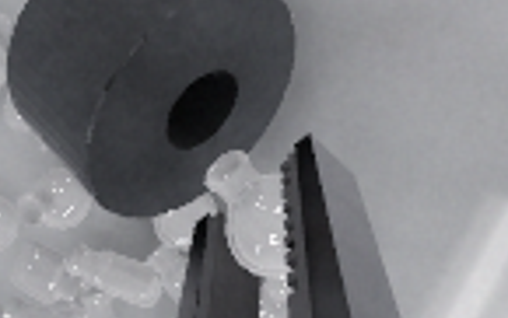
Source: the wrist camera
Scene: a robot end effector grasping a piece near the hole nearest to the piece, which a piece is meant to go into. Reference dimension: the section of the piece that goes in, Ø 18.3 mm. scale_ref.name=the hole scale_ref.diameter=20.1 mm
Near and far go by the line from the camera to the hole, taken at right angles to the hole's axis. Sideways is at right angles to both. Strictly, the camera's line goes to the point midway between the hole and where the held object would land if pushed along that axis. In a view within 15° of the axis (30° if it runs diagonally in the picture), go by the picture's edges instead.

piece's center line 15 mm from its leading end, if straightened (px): (279, 215)
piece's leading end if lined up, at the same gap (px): (251, 149)
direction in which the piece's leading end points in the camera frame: [-0.57, -0.57, 0.59]
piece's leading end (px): (224, 168)
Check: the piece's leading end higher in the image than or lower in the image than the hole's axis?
lower
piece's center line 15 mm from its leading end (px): (272, 221)
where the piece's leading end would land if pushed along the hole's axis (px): (176, 127)
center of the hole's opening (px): (203, 110)
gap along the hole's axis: 15.0 mm
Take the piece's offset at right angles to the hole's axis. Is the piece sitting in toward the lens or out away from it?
in
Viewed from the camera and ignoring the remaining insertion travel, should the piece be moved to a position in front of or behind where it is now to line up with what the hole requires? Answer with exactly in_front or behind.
behind
